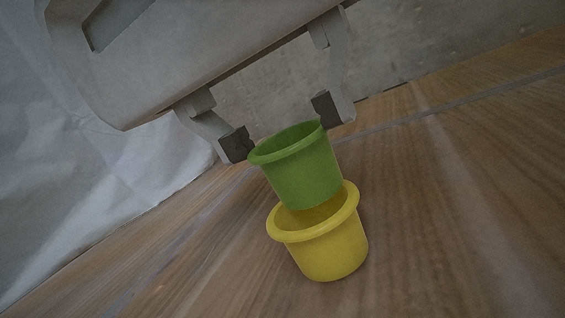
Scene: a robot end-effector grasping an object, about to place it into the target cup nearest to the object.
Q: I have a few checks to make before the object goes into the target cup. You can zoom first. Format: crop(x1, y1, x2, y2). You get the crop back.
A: crop(240, 120, 400, 280)
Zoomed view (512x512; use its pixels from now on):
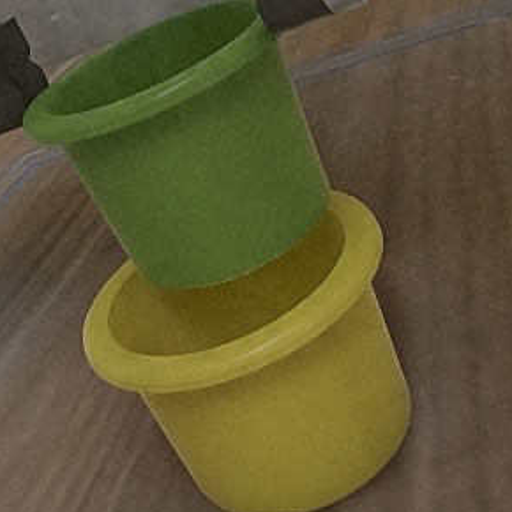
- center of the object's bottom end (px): [231, 224]
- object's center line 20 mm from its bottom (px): [187, 134]
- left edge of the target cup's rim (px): [105, 322]
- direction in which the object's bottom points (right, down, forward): [0.43, 0.86, 0.29]
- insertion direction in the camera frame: [0.42, 0.87, 0.26]
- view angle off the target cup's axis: 63 degrees
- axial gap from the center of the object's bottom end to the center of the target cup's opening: 1.2 mm
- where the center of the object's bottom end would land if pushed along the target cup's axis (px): [233, 230]

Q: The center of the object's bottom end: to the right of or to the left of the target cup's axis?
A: right

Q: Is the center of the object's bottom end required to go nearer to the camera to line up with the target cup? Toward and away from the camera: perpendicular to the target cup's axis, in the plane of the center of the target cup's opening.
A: yes

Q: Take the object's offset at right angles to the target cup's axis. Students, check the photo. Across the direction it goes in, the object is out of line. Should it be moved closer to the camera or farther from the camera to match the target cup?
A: Closer

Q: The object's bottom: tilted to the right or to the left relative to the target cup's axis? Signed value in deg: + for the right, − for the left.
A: 0

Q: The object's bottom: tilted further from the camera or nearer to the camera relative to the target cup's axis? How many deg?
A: further, 1 degree
